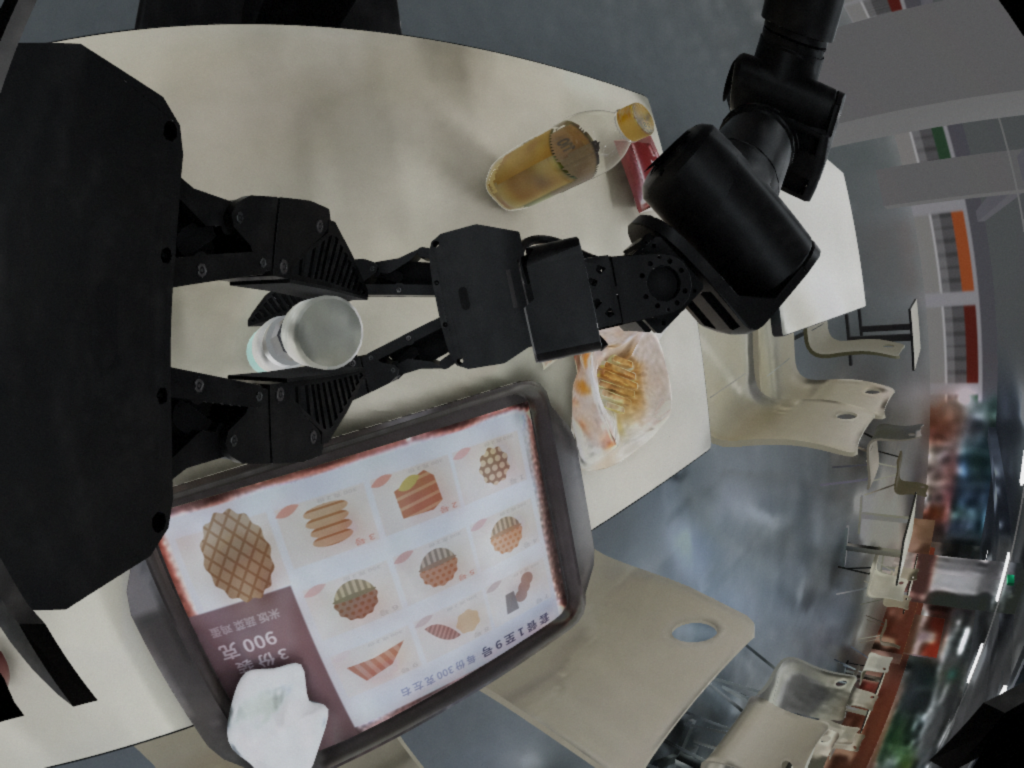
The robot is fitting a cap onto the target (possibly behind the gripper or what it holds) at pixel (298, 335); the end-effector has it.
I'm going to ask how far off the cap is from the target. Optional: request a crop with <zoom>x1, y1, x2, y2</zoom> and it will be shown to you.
<zoom>220, 280, 360, 420</zoom>
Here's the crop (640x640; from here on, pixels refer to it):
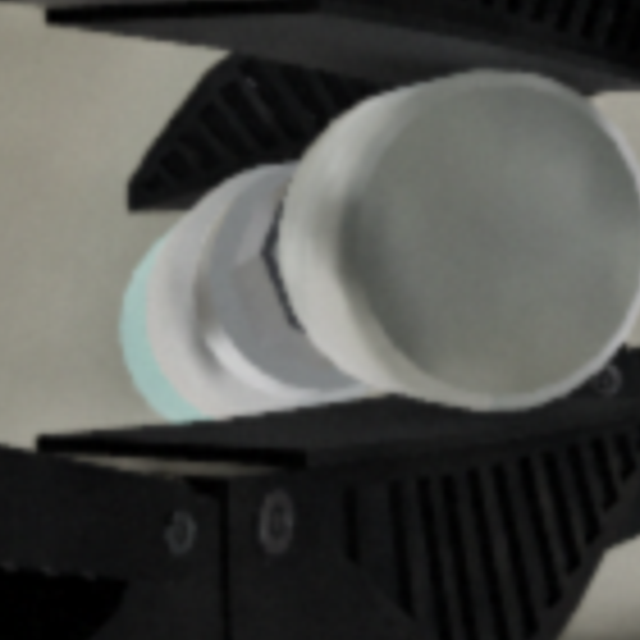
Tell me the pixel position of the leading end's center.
[425, 241]
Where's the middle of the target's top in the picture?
[360, 252]
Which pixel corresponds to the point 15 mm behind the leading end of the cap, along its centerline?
[469, 240]
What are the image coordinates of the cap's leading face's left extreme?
[278, 231]
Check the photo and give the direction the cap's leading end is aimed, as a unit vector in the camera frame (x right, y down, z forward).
[-0.64, -0.09, 0.77]
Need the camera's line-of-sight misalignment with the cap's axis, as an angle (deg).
16
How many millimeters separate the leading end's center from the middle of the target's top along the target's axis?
Unclear from nearly end-on: about 27 to 55 mm. A look from the side would help.
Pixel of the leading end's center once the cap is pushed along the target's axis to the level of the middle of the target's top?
[320, 294]
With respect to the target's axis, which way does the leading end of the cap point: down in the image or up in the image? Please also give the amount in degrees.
7° up
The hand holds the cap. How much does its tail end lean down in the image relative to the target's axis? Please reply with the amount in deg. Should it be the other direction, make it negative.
7
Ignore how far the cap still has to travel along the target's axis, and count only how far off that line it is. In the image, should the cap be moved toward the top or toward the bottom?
Top
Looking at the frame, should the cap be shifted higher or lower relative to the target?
Higher
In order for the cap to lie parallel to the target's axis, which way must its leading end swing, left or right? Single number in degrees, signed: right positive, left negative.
2
